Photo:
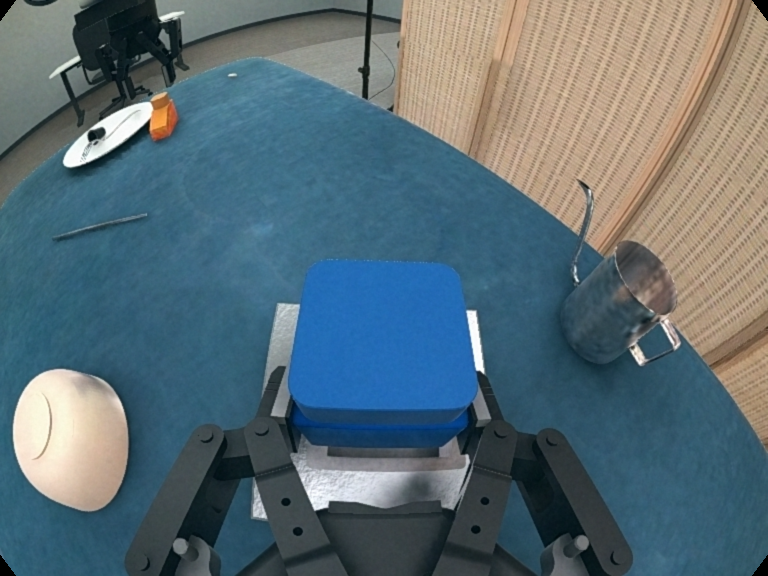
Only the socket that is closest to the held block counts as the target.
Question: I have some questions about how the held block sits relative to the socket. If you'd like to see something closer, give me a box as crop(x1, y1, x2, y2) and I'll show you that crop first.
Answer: crop(280, 270, 570, 560)
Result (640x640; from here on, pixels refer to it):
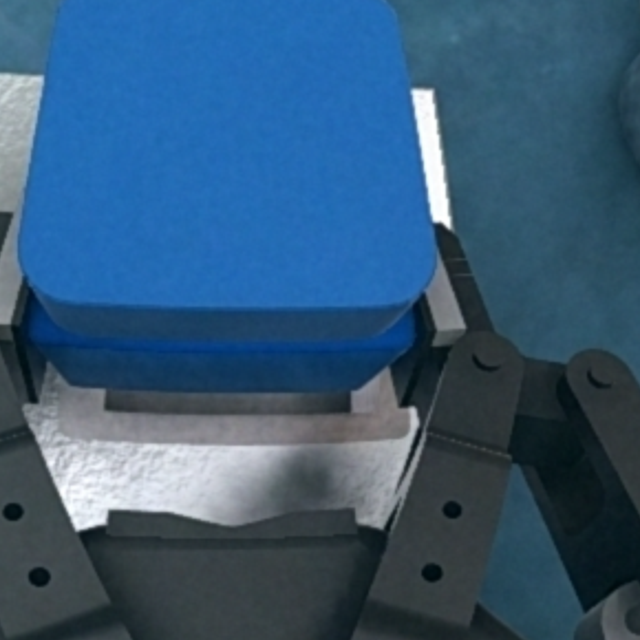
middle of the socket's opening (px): (237, 278)
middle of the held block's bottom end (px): (216, 256)
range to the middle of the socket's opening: 16.6 cm
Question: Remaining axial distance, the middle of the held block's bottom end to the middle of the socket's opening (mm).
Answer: Unclear from nearly end-on: probably 0 to 8 mm. A look from the side would settle it.
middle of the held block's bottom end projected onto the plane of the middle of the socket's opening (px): (215, 262)
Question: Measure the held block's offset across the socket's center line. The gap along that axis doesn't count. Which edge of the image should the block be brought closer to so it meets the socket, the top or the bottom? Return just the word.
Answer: bottom
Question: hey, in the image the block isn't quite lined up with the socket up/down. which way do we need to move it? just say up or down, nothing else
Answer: down
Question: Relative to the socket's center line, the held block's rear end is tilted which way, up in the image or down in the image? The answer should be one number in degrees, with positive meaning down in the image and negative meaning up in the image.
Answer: -5
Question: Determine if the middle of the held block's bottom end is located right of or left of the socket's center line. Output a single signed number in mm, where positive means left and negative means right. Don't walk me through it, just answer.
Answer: 5
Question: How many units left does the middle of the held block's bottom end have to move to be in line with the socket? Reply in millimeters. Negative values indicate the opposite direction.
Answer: -5
